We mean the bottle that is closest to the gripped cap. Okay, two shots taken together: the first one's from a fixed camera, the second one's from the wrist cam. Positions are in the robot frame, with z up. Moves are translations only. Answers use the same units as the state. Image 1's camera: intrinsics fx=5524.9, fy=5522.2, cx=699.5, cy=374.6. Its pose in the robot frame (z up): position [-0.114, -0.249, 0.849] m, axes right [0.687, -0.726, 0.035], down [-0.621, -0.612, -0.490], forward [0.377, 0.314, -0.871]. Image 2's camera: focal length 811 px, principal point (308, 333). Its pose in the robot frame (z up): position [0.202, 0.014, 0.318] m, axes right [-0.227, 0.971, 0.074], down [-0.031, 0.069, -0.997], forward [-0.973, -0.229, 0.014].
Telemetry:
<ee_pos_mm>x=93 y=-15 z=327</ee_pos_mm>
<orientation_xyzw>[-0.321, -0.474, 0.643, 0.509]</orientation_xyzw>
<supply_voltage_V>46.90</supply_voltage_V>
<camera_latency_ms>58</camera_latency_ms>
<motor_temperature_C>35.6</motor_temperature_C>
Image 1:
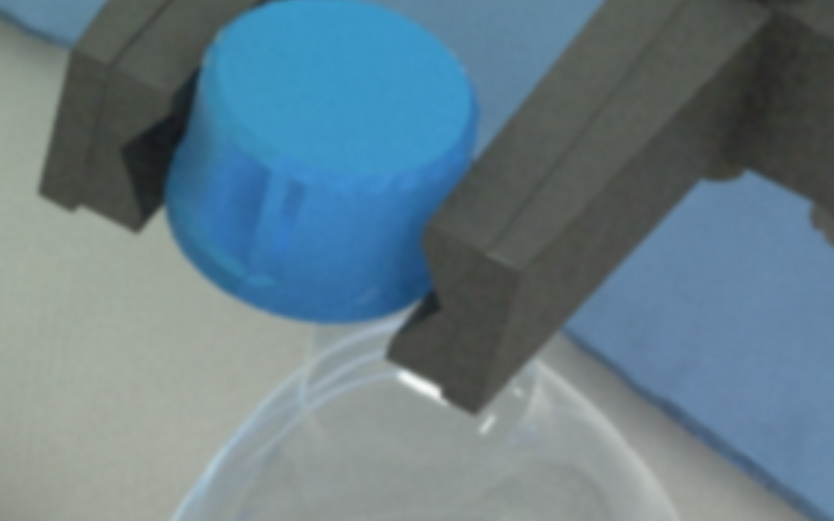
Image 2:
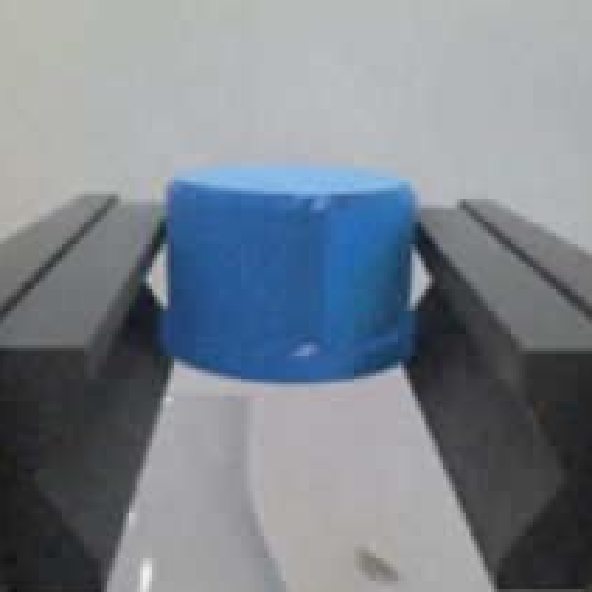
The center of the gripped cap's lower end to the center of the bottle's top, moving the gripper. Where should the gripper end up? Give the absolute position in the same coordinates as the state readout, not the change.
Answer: x=92 y=-33 z=318
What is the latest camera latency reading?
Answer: 58 ms
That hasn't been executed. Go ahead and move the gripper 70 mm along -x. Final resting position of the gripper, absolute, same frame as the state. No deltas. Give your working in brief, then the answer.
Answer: Now at x=93 y=-15 z=327
Move by x=-70 y=0 z=0
x: 93 - 70 = 23
y: -15 + 0 = -15
z: 327 + 0 = 327
Final answer: x=23 y=-15 z=327
